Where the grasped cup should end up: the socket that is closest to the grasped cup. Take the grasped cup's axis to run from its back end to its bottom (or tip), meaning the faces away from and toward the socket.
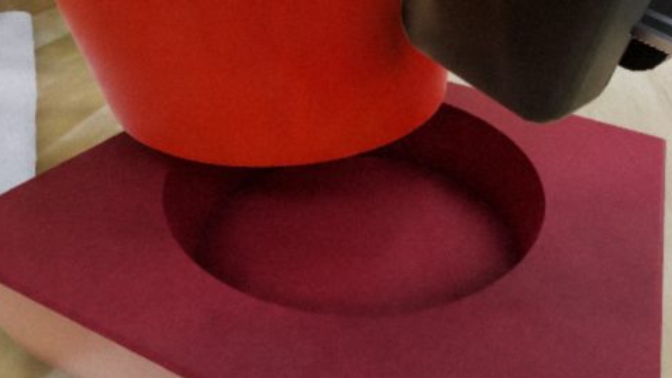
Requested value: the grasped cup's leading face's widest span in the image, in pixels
328
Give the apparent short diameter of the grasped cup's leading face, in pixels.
131
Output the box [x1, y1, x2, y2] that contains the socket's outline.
[162, 87, 545, 316]
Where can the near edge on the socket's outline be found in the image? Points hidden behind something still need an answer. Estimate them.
(386, 315)
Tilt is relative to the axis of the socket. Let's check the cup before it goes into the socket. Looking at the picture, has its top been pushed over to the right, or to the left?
Left
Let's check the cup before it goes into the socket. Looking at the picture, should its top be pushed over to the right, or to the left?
Right
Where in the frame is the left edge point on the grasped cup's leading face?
(123, 93)
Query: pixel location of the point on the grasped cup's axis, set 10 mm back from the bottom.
(283, 40)
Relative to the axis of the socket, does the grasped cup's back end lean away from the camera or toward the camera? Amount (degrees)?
3° away
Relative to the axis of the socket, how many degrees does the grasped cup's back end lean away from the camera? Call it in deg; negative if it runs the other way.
3
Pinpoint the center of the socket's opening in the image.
(363, 168)
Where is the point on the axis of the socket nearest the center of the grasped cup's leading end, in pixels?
(363, 147)
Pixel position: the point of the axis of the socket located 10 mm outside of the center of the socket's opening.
(363, 123)
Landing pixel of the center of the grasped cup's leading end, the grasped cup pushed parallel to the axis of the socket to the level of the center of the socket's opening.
(292, 108)
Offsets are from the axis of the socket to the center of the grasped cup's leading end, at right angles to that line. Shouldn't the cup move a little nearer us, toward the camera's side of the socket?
Yes
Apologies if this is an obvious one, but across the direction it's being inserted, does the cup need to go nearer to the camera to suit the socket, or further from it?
nearer
